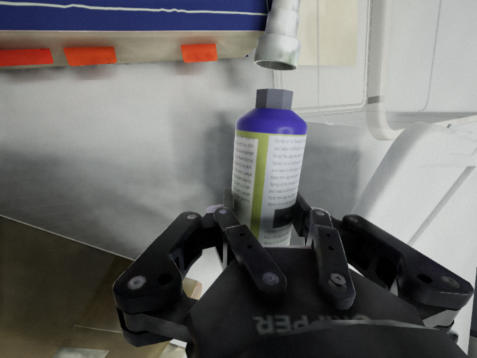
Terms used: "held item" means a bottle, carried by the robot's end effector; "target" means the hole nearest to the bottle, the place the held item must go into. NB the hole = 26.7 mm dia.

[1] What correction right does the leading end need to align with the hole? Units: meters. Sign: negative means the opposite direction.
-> -0.0029
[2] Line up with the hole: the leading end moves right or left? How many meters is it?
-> 0.0029 m left
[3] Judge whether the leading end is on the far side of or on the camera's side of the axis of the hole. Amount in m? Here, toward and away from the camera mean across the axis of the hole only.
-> Can't tell exactly from this view: somewhere between 0.0250 m to the camera's side and 0.0110 m to the camera's side. A closer look or another angle would help.
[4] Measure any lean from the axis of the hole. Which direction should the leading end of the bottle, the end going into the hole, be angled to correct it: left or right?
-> right
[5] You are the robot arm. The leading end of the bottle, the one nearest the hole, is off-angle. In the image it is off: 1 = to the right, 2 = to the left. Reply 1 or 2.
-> 2
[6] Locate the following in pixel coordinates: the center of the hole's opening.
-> (274, 65)
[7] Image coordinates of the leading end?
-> (274, 91)
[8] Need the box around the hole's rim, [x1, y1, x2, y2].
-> [256, 60, 294, 70]
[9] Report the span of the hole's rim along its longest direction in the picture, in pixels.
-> 38
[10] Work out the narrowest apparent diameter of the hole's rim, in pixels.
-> 8
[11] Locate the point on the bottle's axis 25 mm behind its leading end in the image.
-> (270, 129)
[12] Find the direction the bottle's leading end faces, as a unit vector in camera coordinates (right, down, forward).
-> [0.06, -0.95, -0.30]
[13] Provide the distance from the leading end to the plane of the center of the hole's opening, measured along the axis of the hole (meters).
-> 0.0178
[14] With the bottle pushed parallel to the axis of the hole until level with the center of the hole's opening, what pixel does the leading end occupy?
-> (279, 61)
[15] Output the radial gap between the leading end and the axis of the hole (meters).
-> 0.0144
